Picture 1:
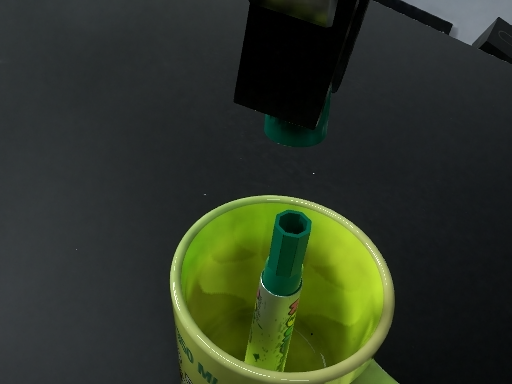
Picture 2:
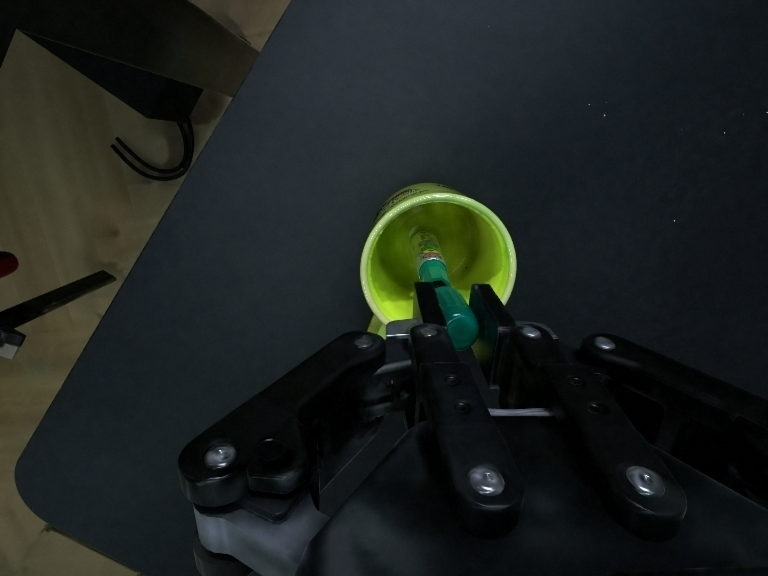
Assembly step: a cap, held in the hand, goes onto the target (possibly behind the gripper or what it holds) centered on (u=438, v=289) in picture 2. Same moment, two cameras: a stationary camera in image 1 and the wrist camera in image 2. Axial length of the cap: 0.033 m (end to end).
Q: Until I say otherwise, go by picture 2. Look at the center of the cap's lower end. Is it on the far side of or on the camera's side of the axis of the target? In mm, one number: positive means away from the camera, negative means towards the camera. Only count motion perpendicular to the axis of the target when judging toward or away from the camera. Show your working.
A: Picture 2: leading end at (443,307), target at (438,289)
Picture 1: leading end at (295,131), target at (293,223)
Let g be the gap along the axis, d the offset away from picture 2's camera, and s the offset to the right in picture 2
s ≈ -0.1 mm
In picture 2 it looks 7.3 mm out along the axis: 0.32 g + 0.95 d = 7.3
In picture 1 it looks 24.9 mm out along the axis: 0.7 g + 0.14 d + 0.7 s = 24.9
Solving: g = 36.6 mm, d = -4.6 mm
Answer: -4.6

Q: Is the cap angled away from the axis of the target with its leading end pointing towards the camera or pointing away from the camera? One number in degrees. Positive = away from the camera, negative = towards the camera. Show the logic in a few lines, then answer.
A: If it were straight, the cap would be seen about 21° from end-on
It's seen about 18° from end-on
Its back end leans 21 - 18 = 3° towards the camera, so its leading end points away from the camera
Answer: 3

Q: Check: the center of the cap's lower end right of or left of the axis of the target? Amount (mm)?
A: left, 0.1 mm

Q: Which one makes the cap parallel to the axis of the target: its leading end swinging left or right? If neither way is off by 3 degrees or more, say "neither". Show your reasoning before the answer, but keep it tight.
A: Leading end at (443,307)
30 mm back along its center line: (457,330)
If it were straight, that would be at (452,336)
The difference has a component of 6.0 px right
At about 2.94 px/mm, that's 6.0 / 2.94 = 2.0 mm
Its back end leans asin(2.0 / 30) = 4° that way, so its leading end points left
Answer: right
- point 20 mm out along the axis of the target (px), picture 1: (302,177)
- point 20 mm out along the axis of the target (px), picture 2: (442,303)
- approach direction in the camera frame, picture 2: [0.02, -0.30, 0.95]
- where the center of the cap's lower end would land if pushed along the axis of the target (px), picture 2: (435,281)
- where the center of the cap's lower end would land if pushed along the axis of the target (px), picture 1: (279,222)

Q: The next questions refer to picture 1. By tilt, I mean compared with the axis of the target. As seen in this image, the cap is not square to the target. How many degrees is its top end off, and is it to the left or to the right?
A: 4 degrees, to the left

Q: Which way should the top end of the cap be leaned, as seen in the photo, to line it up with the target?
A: Right
